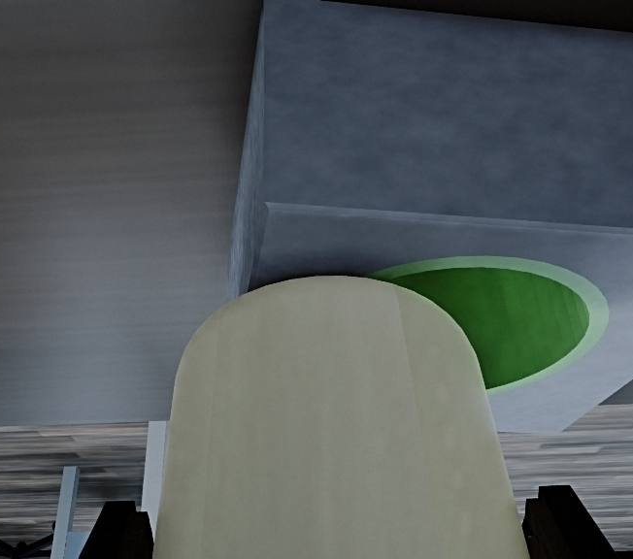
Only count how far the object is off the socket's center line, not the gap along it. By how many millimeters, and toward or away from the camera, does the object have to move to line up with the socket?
8 mm away from the camera.
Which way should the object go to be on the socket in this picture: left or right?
right
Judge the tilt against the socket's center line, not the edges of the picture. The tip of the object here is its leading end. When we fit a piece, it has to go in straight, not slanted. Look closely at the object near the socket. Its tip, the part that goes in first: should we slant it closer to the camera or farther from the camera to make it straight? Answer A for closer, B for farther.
A
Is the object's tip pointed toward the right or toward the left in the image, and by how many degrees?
Toward the left, 2°
